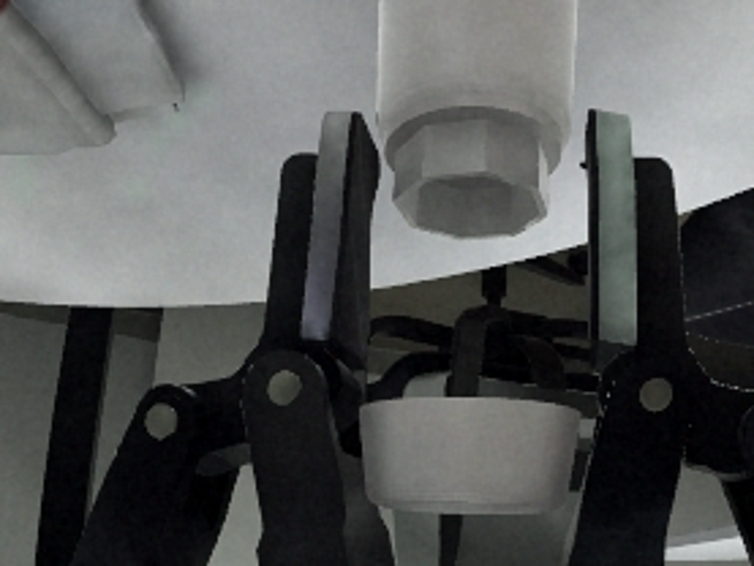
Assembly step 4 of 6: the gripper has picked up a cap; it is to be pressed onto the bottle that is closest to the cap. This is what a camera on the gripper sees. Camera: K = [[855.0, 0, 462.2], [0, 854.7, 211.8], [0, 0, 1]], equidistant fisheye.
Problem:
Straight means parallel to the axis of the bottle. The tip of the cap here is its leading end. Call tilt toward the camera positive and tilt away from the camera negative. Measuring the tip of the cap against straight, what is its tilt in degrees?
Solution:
+5°
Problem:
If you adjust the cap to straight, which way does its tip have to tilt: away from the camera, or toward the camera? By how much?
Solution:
Away from the camera, 5 degrees
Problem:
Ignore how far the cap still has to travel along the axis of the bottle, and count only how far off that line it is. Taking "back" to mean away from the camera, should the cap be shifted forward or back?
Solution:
back
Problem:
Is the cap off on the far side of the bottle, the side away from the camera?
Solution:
No
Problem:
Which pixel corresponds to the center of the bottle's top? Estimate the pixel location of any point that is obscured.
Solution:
(471, 208)
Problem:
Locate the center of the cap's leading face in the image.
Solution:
(469, 415)
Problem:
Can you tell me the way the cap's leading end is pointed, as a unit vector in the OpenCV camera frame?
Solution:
[0.03, -0.93, 0.37]
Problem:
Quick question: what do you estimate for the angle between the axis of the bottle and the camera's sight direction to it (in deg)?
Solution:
64
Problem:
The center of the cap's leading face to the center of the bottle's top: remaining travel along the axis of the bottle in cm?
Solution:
4.02 cm
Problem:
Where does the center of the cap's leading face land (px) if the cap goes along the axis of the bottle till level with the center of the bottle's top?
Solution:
(475, 174)
